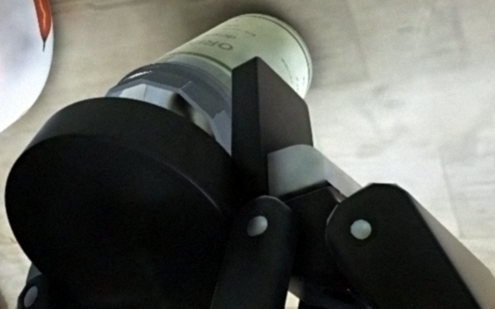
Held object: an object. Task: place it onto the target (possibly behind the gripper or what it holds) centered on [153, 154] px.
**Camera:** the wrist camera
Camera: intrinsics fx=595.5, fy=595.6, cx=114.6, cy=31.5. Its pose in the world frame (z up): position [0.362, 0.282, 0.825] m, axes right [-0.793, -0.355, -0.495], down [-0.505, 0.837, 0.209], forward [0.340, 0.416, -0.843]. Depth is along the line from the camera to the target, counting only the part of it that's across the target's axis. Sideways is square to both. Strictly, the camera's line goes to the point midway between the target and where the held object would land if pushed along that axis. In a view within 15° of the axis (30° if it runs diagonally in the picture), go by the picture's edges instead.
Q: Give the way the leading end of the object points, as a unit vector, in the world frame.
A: [0.22, -0.16, -0.96]
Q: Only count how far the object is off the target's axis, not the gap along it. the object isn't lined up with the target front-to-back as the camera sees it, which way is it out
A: forward, toward the camera
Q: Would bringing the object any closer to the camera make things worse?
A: Yes
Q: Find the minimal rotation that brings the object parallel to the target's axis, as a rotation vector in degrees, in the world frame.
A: [9, 13, 0]
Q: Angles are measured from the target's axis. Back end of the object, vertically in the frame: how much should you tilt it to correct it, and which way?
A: 15.0°, up
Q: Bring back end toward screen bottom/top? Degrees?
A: Toward screen top, 15.0°
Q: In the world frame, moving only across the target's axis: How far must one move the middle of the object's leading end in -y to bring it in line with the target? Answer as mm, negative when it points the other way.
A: -13.7
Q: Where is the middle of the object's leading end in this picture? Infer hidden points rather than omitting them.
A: (136, 193)
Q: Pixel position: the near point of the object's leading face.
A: (210, 133)
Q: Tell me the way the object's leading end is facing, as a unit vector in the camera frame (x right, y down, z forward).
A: [0.36, -0.45, 0.82]
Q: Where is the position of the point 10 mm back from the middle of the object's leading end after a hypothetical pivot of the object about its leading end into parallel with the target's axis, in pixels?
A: (114, 215)
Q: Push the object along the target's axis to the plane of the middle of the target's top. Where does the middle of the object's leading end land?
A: (199, 134)
